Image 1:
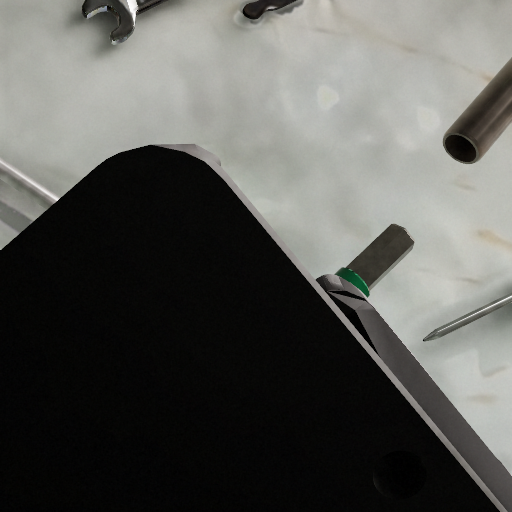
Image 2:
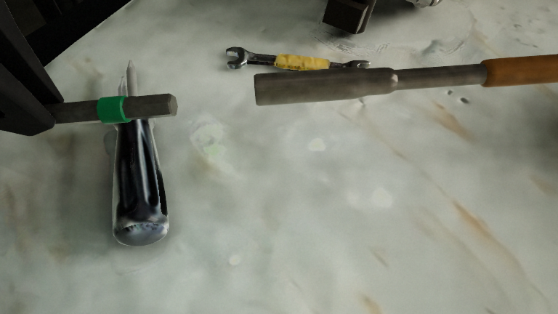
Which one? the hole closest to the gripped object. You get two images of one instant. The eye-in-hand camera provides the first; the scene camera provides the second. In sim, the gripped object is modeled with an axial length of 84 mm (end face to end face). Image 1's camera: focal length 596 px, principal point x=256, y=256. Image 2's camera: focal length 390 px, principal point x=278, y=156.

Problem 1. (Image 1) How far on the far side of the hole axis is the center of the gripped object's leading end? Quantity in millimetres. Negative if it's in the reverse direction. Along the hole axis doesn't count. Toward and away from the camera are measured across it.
2

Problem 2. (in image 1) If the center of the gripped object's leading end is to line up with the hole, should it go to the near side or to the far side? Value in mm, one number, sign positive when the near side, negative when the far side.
2

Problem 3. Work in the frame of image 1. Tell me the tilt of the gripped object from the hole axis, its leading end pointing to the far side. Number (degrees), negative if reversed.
-4

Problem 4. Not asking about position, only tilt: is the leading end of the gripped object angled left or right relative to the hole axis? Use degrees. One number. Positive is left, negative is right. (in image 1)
-5

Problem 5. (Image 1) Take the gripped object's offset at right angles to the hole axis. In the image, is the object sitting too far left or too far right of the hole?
Right

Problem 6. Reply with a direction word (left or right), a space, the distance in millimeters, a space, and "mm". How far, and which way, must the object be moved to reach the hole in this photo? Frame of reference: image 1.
left 4 mm
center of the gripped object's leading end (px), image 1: x=403, y=234
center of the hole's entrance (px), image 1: x=460, y=148
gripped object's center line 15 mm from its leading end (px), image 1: x=365, y=271
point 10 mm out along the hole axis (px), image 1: x=440, y=172
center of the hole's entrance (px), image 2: x=255, y=90
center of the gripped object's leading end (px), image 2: x=174, y=104
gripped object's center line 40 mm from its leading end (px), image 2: x=75, y=113
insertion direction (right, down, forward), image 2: [1.00, -0.08, 0.01]
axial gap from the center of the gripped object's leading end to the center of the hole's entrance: 31 mm
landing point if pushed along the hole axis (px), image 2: x=255, y=98
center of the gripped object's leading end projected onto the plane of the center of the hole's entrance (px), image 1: x=468, y=159

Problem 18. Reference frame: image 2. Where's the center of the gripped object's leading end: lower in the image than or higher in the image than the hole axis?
lower

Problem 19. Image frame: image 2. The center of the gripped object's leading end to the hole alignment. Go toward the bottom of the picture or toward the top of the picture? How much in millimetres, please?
up, 3 mm
